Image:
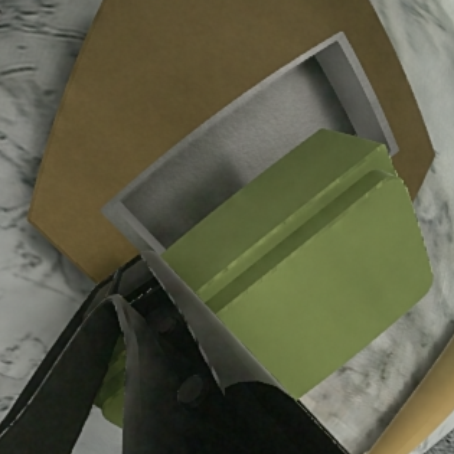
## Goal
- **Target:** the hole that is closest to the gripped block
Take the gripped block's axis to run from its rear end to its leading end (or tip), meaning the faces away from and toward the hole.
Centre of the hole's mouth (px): (270, 169)
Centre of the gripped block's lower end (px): (239, 279)
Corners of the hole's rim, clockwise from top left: (112, 206), (337, 39), (391, 151), (203, 301)
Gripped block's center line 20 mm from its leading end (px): (279, 335)
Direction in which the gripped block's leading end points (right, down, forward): [-0.27, -0.51, 0.81]
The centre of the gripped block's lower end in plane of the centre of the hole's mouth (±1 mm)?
No
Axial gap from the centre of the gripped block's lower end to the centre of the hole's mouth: 14 mm
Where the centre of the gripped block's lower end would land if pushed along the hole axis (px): (220, 253)
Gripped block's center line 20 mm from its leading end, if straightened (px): (279, 334)
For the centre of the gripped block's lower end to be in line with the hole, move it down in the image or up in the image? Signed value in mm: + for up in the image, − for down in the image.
20
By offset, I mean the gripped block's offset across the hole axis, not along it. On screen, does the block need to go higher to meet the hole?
Yes
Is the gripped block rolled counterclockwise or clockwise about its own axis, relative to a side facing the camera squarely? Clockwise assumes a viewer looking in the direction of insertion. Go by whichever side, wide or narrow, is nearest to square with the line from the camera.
Counterclockwise
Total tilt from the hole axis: 1°
